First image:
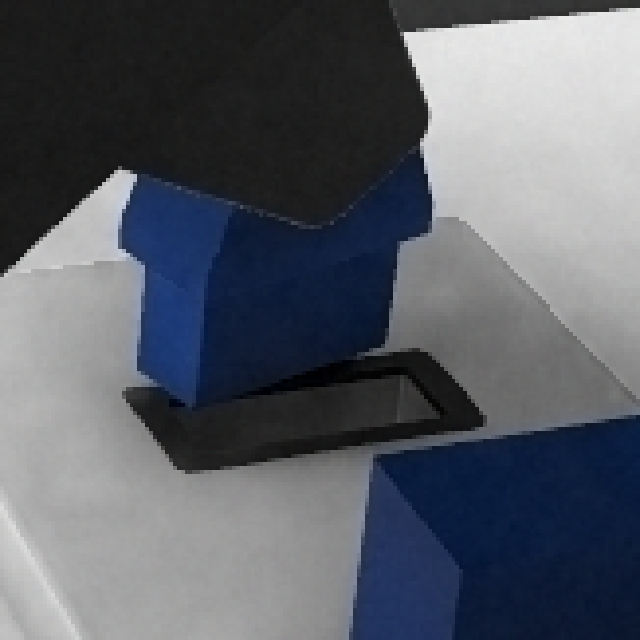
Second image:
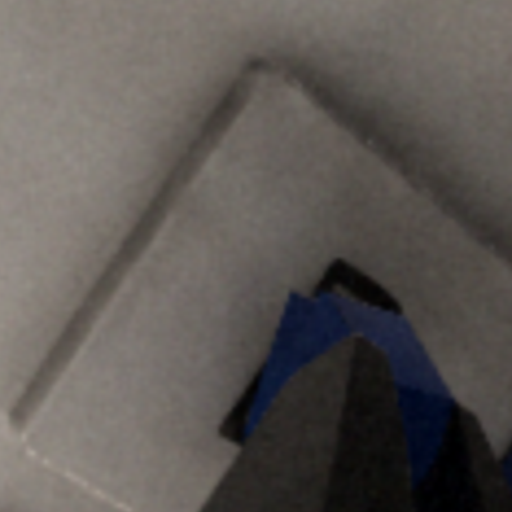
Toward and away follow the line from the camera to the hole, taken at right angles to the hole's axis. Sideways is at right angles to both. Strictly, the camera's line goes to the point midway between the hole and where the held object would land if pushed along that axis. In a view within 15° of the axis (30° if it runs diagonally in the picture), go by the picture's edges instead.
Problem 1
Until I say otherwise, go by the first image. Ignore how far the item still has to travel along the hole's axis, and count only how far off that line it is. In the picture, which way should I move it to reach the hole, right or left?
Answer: right
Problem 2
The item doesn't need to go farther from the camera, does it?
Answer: No, it doesn't.
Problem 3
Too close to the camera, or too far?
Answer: Too far.
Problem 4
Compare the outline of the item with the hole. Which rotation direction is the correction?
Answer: Clockwise
